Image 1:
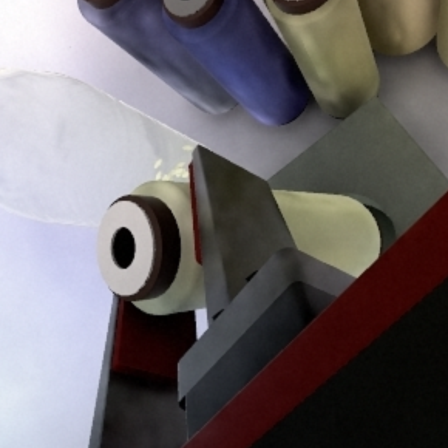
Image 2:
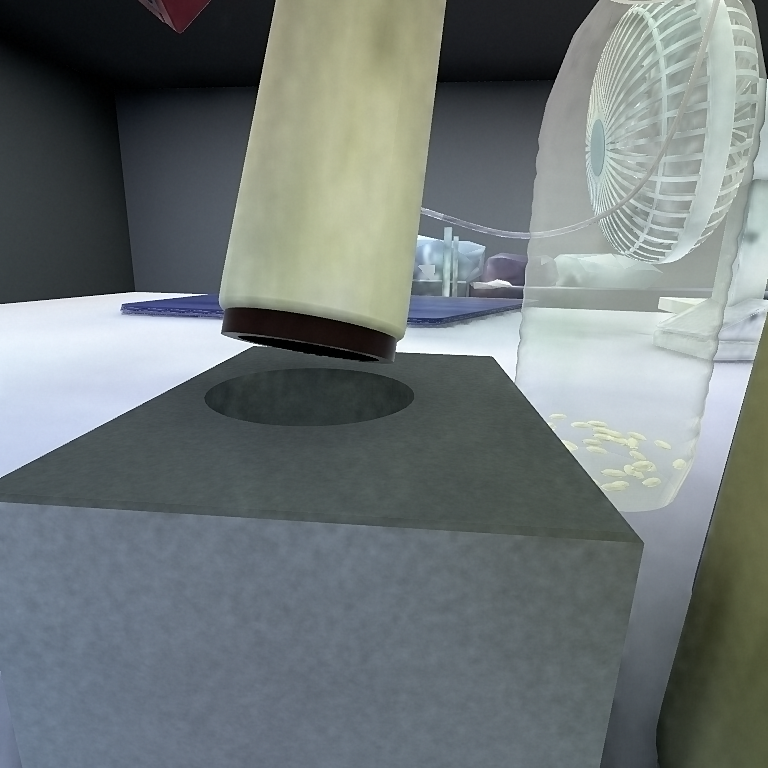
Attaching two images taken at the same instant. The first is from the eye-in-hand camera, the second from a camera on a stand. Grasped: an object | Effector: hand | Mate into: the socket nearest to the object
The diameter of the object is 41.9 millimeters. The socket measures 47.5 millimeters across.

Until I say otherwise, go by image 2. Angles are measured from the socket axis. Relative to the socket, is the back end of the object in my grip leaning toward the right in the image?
Yes
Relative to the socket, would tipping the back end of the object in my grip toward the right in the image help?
No
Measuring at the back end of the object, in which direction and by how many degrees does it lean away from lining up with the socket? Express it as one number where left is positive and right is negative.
-10°
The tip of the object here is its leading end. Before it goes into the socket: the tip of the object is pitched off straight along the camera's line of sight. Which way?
Toward the lens
